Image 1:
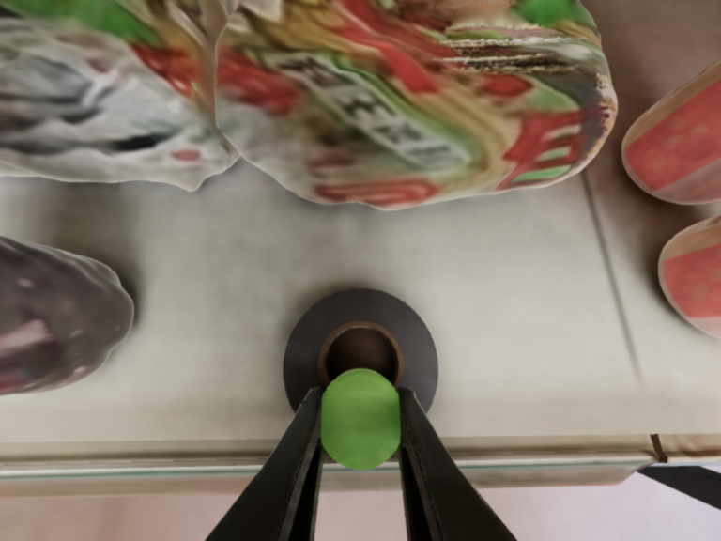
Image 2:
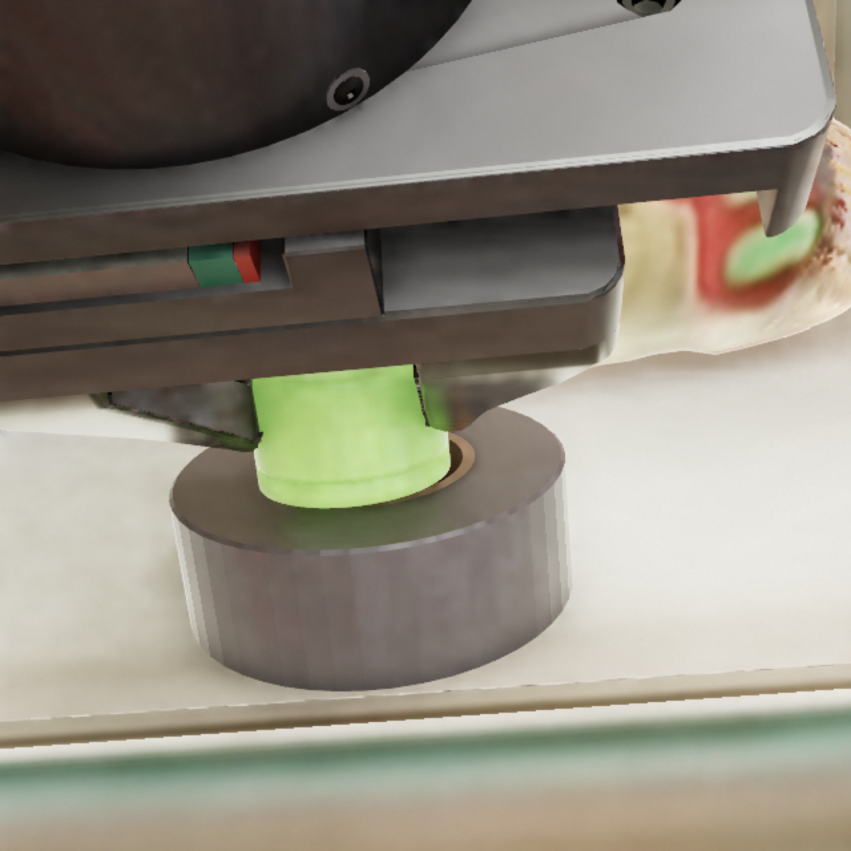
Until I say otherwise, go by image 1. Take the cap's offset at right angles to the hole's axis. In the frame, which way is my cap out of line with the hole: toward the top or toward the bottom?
bottom
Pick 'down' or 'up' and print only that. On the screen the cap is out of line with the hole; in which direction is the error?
down
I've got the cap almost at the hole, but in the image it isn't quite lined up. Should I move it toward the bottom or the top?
top
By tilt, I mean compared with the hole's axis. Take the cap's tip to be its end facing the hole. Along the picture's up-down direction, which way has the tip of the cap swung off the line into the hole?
Downward
